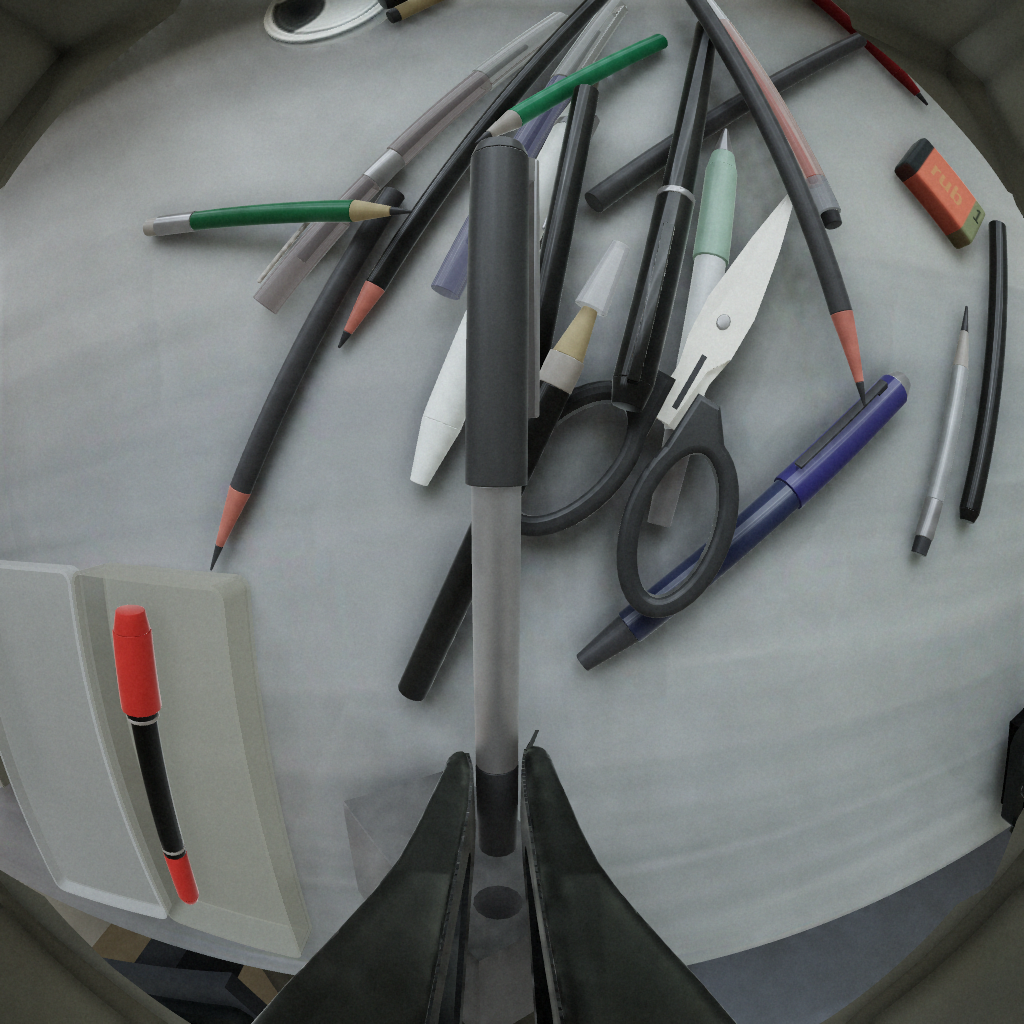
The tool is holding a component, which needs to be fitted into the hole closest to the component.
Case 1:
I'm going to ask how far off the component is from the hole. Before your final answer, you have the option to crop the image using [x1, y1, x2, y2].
[360, 660, 650, 950]
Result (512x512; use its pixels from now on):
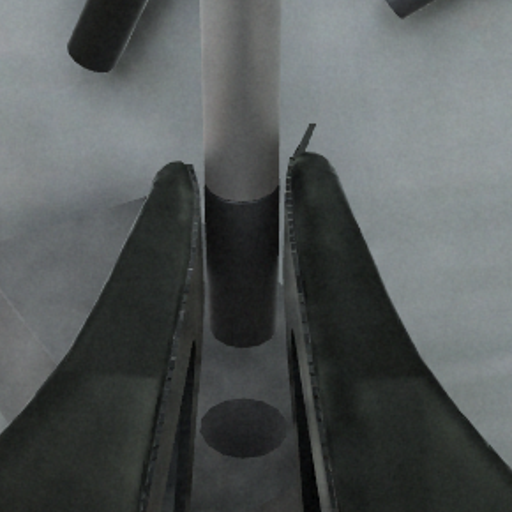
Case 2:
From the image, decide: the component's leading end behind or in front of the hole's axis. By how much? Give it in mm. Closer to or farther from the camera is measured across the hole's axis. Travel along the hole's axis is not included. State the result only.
Behind, 3.9 mm
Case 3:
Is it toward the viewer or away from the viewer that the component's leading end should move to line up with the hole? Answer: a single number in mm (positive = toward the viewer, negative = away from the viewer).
3.9
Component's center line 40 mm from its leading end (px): [241, 55]
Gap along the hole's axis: 15.8 mm
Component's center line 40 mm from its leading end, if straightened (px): [247, 46]
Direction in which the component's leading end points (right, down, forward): [-0.01, 0.99, 0.15]
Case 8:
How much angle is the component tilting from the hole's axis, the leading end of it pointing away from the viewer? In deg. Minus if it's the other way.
3
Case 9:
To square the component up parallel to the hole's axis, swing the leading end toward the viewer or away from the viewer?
Toward
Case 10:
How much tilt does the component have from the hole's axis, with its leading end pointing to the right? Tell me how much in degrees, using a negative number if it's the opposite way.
1
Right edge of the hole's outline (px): [288, 427]
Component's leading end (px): [243, 325]
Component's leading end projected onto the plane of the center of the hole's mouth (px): [242, 407]
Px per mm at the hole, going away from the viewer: 5.3
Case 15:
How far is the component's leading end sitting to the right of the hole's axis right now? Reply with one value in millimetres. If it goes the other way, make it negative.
-0.2
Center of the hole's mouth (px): [243, 427]
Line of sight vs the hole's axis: 42°
